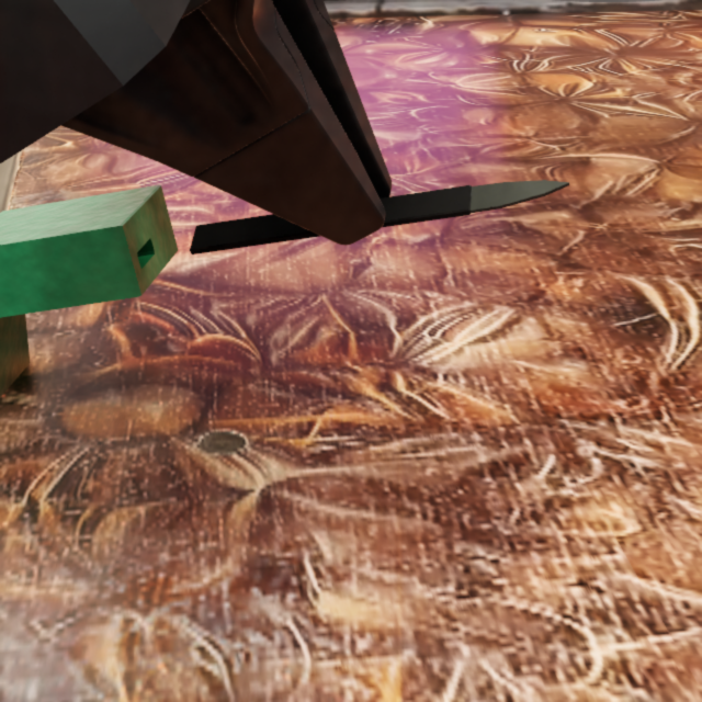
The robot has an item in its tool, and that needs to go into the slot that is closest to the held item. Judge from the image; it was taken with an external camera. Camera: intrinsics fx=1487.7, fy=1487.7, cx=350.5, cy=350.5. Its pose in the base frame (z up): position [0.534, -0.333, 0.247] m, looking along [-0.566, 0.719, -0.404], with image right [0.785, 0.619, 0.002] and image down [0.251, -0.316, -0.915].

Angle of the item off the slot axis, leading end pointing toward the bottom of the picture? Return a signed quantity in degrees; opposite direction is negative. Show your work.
Leading end at (193, 240)
50 mm back along its center line: (423, 206)
If it were straight, that would be at (423, 203)
The difference has a component of 3.1 px toward the bottom of the picture
At about 4.91 px/mm, that's 3.1 / 4.91 = 0.6 mm
Its rear end leans asin(0.6 / 50) = 1° that way, so its leading end points toward the top of the picture
Final answer: -1

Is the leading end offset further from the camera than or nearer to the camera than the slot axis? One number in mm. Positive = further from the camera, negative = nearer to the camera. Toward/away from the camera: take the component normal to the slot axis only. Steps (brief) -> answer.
Leading end at (193, 240), slot at (146, 253)
Gap along the axis ≈ 10.2 mm
Pushed straight in, it lands at (148, 247)
Its miss has a component of 3.7 px further from the camera
Scale that way ≈ 1.61 px/mm
Offset = 3.7 / 1.61 = 2.3 mm
Final answer: 2.3

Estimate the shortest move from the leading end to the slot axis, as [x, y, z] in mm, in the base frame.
[1.4, -2.2, -0.5]

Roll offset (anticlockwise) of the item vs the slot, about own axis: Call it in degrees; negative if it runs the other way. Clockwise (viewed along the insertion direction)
21

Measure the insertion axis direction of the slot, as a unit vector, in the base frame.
[-0.85, -0.48, -0.21]

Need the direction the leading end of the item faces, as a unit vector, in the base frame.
[-0.87, -0.46, -0.21]

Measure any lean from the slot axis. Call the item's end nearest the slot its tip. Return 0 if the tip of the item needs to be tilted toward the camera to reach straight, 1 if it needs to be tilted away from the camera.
0

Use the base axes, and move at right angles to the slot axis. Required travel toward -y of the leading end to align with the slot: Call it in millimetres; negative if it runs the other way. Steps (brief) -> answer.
Move toward the bottom of the picture ≈ 1.2 mm, along [0.32, -0.15, -0.94]
Move further from the camera ≈ -2.3 mm, along [-0.42, 0.86, -0.28]
y: 1.2 × -0.15 + -2.3 × 0.86 = -2.2 mm
Final answer: 2.2

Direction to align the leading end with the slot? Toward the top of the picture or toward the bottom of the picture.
Down

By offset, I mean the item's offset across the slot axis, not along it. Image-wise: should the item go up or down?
Down

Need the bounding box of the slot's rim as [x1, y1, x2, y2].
[136, 237, 155, 269]

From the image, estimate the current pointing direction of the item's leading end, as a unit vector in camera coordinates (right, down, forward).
[-0.96, 0.12, 0.25]

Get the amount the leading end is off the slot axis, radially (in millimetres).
2.6 mm
